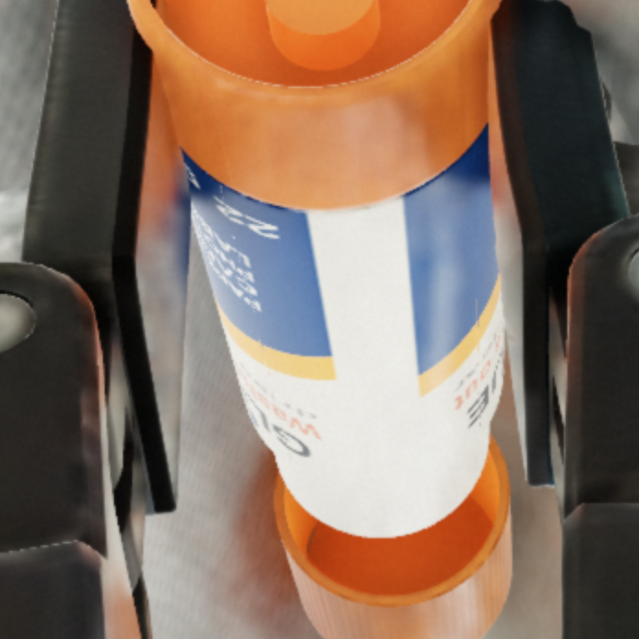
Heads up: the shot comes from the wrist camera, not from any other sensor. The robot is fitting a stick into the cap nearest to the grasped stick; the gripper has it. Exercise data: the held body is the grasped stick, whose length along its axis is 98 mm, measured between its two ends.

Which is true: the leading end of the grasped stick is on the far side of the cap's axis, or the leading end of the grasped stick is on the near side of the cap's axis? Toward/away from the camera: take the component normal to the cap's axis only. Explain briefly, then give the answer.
Leading end at (381, 433), cap at (391, 492)
Gap along the axis ≈ 12.7 mm
Pushed straight in, it lands at (388, 480)
Its miss has a component of 12.8 px to the far side
Scale that way ≈ 8.17 px/mm
Offset = 12.8 / 8.17 = 1.6 mm
=> far side
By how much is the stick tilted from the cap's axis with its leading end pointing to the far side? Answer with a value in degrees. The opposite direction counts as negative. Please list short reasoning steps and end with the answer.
If it were straight, the stick would be seen about 25° from end-on
It's seen about 20° from end-on
Its tail end leans 25 - 20 = 5° to the near side, so its leading end points to the far side
=> 5
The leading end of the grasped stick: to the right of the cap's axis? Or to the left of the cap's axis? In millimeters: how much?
left, 0.1 mm
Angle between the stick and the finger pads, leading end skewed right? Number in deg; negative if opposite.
1
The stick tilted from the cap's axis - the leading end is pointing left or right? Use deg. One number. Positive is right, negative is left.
-1
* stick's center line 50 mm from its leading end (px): (354, 235)
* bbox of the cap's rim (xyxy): [284, 394, 500, 596]
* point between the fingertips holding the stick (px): (324, 46)
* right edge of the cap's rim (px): (498, 474)
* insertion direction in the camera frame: [0.07, 0.51, 0.86]
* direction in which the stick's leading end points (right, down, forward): [0.05, 0.45, 0.89]
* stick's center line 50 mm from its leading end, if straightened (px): (341, 198)
